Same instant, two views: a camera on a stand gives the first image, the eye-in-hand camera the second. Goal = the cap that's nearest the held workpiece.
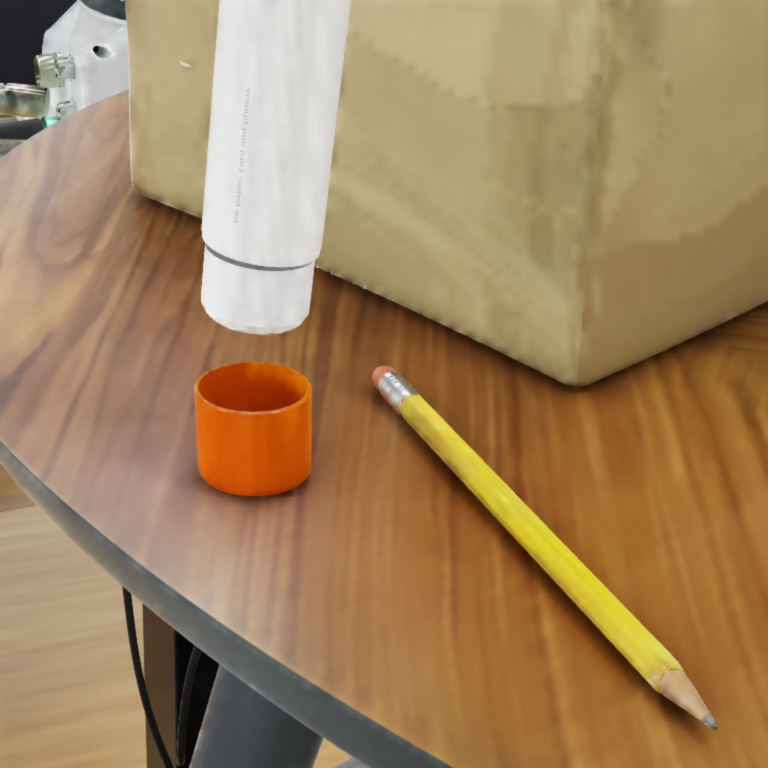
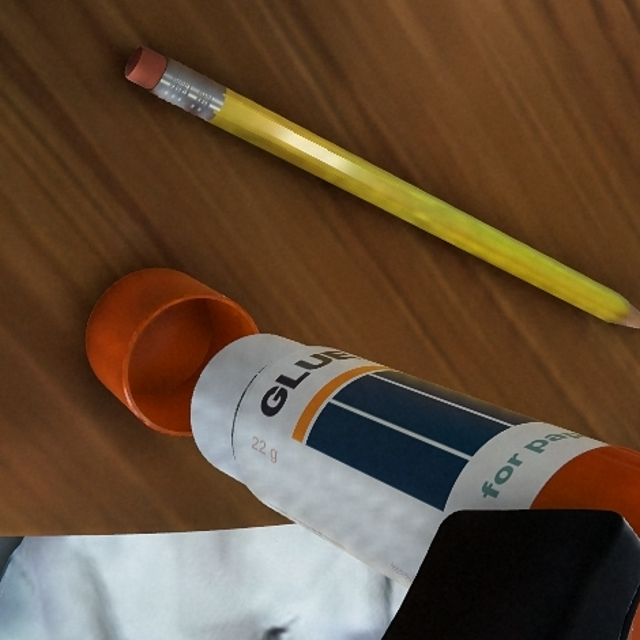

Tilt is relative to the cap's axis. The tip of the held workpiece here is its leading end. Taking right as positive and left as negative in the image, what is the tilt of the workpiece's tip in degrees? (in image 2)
-4.4°
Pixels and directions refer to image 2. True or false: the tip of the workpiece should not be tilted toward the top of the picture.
False
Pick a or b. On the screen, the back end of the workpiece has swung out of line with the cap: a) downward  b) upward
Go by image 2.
b
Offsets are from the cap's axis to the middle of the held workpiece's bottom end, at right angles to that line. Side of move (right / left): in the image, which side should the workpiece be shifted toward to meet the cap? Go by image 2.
Left
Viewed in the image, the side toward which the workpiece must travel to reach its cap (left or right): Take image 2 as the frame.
Left
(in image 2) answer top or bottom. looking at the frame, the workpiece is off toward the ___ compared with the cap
bottom
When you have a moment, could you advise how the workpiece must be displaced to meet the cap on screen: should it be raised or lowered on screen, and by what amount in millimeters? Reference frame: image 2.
Raised, 1 mm
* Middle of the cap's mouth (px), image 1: (252, 387)
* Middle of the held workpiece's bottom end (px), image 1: (254, 315)
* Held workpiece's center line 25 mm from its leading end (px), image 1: (265, 213)
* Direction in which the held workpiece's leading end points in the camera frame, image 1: [-0.14, 0.89, 0.44]
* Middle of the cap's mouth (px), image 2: (194, 365)
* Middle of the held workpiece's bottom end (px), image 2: (248, 401)
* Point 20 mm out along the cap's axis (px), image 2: (240, 397)
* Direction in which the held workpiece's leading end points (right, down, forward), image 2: [-0.54, -0.10, 0.84]
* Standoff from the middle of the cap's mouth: 0.020 m
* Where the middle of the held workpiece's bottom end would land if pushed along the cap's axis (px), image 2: (203, 369)
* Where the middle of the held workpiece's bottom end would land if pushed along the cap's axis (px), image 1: (255, 391)
